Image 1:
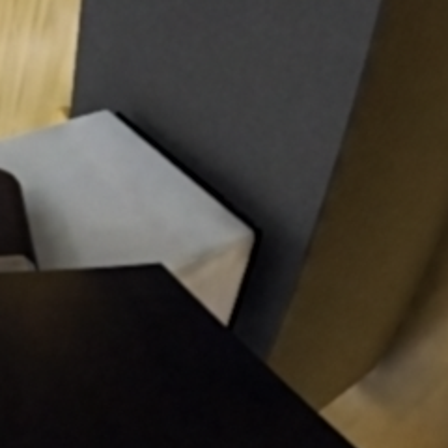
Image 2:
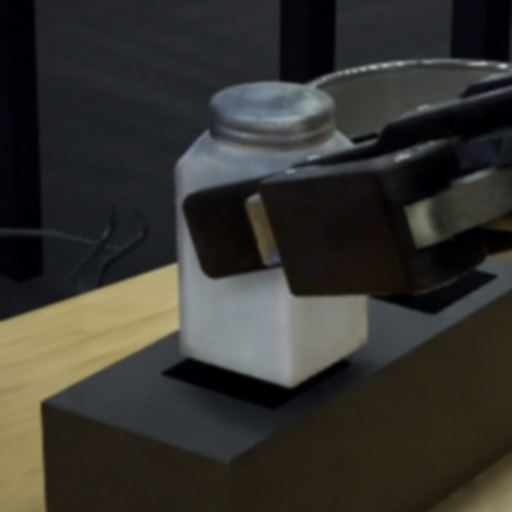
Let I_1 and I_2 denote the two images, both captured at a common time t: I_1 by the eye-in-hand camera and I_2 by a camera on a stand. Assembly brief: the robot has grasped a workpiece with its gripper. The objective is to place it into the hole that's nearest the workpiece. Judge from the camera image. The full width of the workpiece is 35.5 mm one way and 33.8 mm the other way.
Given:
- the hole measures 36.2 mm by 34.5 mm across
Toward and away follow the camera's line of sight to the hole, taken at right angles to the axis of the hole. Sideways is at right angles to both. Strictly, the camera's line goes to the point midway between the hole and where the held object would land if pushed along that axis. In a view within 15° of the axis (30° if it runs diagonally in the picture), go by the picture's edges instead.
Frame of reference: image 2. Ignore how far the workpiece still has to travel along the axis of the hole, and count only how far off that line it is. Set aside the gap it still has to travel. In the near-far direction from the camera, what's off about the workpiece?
It's too far from the camera.

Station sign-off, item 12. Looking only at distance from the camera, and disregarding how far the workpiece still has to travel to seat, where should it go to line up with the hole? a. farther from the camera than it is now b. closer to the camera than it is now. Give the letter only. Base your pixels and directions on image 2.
b

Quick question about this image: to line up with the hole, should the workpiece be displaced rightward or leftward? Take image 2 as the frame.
It should be displaced leftward.

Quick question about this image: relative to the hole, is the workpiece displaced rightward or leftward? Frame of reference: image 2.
It's displaced rightward.

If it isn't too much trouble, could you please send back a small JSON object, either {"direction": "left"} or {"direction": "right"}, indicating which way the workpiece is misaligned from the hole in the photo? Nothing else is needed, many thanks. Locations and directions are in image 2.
{"direction": "right"}
